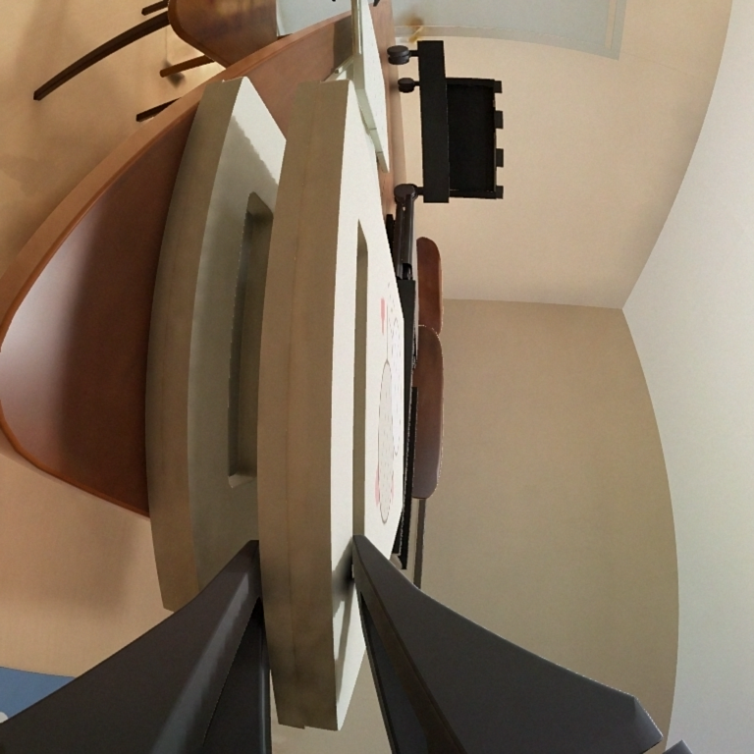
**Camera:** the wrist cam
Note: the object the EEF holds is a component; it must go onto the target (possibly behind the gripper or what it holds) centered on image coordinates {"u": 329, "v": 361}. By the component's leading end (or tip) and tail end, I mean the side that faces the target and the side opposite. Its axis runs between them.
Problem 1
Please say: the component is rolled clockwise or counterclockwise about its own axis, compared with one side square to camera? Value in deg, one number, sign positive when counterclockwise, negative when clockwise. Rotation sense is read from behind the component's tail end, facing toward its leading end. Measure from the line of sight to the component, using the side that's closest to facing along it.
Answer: -2

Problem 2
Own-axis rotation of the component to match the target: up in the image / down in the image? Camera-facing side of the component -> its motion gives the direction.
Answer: Down

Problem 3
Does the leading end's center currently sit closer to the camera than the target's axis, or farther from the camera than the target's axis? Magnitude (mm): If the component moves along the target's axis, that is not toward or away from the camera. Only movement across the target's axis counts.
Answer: Can't tell exactly from this view: probably between 18 mm closer and 8 mm closer. A closer look or another angle would help.

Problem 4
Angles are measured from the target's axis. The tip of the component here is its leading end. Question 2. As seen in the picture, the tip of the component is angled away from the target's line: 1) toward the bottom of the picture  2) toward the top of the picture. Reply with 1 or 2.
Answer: 1

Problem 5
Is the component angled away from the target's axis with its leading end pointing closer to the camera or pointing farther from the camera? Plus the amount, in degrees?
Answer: Closer, 1°

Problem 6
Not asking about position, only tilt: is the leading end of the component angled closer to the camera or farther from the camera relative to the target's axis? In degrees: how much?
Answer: Closer, 1°

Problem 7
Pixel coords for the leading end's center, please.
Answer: (362, 407)

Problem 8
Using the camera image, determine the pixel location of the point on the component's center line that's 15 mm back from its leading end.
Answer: (389, 408)

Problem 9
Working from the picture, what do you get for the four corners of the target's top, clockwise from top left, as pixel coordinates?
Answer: (246, 70), (369, 284), (363, 464), (205, 626)

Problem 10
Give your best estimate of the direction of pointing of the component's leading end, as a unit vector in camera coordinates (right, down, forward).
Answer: [-0.99, 0.00, 0.12]

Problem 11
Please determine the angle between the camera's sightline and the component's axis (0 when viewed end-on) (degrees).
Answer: 81°

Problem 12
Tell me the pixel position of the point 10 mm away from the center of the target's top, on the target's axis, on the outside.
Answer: (345, 361)

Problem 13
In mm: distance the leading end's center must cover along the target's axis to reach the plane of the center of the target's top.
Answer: 23 mm

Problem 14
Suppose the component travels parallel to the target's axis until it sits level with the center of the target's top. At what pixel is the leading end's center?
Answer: (322, 406)

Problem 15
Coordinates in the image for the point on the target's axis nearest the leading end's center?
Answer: (367, 361)

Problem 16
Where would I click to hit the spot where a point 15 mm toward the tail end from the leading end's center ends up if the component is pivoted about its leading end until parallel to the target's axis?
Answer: (389, 408)
